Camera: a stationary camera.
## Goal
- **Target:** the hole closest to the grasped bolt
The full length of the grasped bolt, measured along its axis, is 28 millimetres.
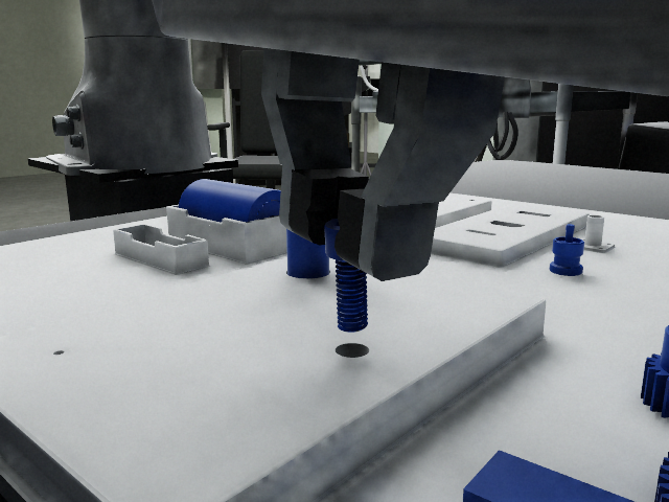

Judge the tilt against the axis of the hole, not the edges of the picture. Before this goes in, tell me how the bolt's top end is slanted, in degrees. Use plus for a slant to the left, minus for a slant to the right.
+2°
